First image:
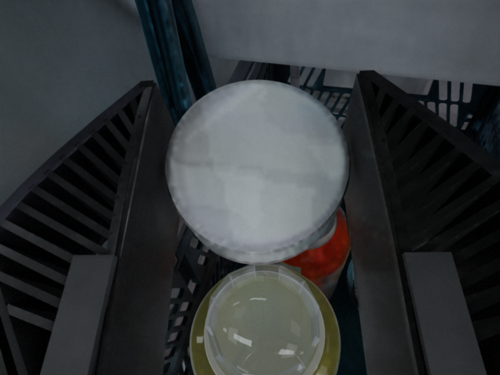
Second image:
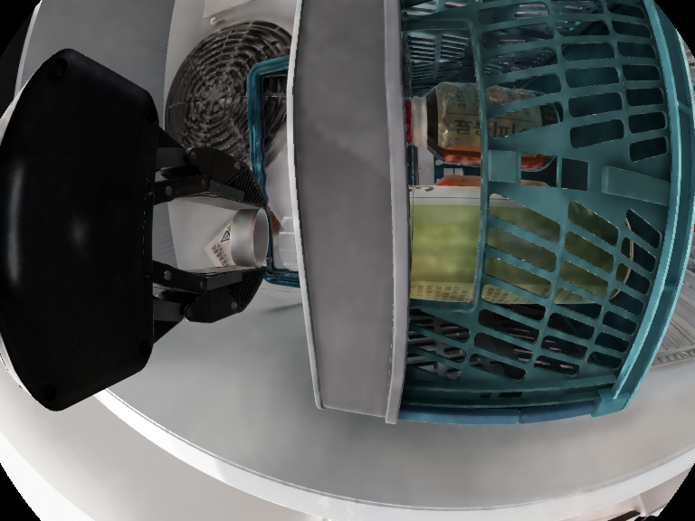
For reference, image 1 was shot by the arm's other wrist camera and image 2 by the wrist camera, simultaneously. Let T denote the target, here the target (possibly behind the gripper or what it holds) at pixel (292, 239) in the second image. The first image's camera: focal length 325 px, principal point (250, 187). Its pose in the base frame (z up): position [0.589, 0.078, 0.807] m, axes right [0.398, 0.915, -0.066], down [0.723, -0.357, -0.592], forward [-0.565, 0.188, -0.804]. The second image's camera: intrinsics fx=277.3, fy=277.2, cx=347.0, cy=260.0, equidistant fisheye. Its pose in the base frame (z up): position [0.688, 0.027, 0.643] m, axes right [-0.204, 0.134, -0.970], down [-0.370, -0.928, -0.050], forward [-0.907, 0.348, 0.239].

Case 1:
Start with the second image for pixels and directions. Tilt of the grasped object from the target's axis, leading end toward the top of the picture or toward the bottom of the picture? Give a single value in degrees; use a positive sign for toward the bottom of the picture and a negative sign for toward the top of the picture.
0.5

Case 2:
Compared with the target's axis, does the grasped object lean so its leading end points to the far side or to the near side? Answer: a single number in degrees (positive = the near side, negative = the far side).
-15.9

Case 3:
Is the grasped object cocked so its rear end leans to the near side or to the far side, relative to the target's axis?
near side

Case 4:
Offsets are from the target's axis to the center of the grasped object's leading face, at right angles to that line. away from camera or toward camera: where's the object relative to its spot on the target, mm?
away from camera, 22.9 mm

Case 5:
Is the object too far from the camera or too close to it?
Too far from the camera, by 22.9 mm.

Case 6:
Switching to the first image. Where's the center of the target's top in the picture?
(262, 316)

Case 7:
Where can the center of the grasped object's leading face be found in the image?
(259, 184)

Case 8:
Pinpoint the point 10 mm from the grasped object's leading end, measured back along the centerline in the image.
(257, 168)

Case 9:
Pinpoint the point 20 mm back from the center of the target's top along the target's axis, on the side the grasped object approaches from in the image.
(259, 294)

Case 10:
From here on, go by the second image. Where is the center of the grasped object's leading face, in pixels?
(261, 238)

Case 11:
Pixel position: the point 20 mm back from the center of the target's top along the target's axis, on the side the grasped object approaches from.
(261, 238)

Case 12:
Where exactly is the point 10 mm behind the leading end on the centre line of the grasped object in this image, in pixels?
(247, 237)

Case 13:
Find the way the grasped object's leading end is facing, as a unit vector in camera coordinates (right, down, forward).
[1.00, 0.04, 0.04]

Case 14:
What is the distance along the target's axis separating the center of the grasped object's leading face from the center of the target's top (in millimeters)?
34.4

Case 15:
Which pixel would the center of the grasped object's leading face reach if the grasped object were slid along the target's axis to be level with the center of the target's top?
(308, 239)

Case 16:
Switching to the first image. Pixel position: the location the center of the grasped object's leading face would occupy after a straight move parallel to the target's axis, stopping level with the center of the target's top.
(263, 245)
